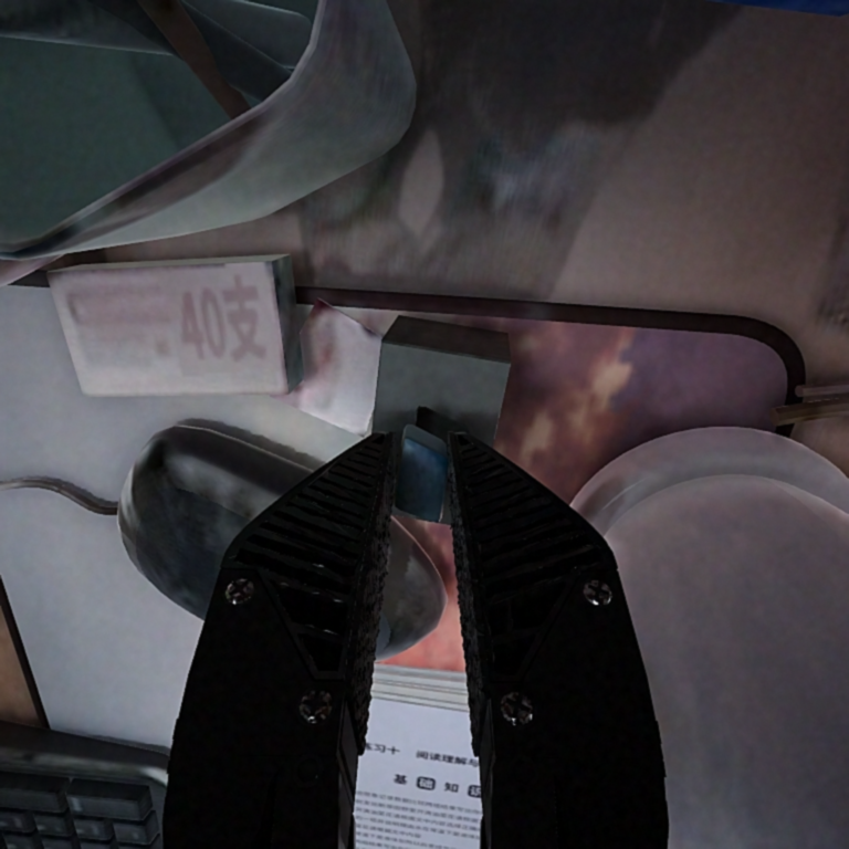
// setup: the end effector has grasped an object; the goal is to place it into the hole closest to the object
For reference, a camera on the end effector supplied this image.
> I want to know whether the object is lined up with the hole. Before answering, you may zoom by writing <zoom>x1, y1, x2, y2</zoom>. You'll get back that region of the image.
<zoom>350, 380, 520, 550</zoom>
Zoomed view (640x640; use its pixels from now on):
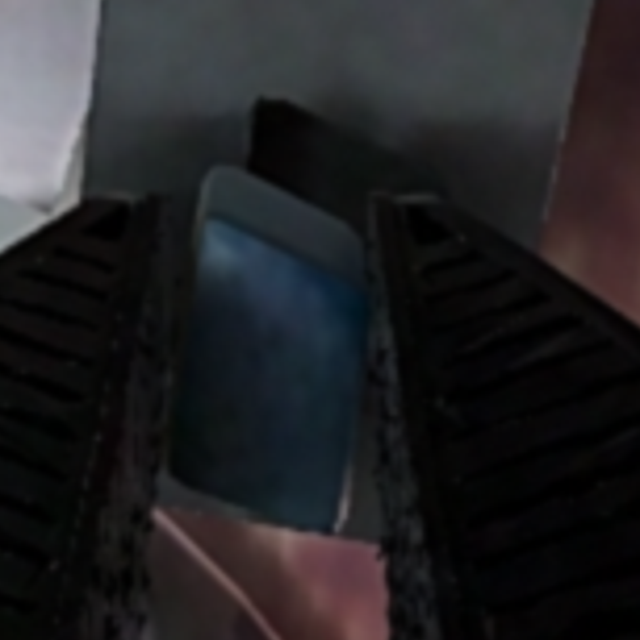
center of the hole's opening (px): [337, 265]
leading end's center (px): [274, 310]
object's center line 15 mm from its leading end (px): [271, 379]
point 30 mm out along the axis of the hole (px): [295, 485]
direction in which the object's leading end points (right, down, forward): [0.01, -0.23, 0.97]
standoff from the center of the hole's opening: 0.0078 m
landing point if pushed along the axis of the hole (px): [286, 261]
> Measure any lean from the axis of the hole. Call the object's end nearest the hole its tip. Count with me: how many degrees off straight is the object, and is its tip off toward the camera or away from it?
11.7 degrees, away from the camera.
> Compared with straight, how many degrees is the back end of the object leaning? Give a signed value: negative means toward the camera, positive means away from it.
-11.7°
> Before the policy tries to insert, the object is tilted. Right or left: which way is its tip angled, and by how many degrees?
Left, 3.6 degrees
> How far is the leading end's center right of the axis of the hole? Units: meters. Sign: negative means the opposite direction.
-0.0038
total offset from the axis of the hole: 0.0038 m
